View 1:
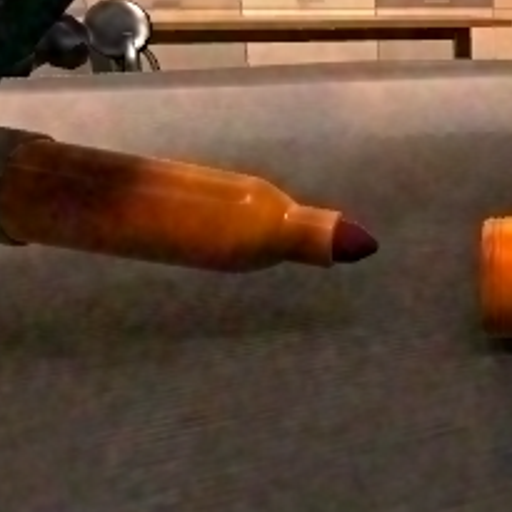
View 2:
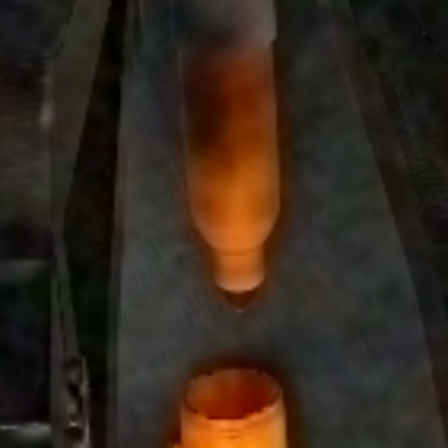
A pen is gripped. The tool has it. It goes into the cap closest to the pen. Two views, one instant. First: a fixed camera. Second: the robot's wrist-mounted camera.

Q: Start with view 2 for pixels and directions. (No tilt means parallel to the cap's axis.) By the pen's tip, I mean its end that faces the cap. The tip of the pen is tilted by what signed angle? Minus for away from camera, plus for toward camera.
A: -11°
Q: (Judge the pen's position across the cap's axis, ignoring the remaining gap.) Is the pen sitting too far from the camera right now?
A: No
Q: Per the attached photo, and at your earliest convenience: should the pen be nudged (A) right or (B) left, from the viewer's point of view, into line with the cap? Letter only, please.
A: B
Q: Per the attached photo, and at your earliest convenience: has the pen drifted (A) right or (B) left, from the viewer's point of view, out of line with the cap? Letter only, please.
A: A
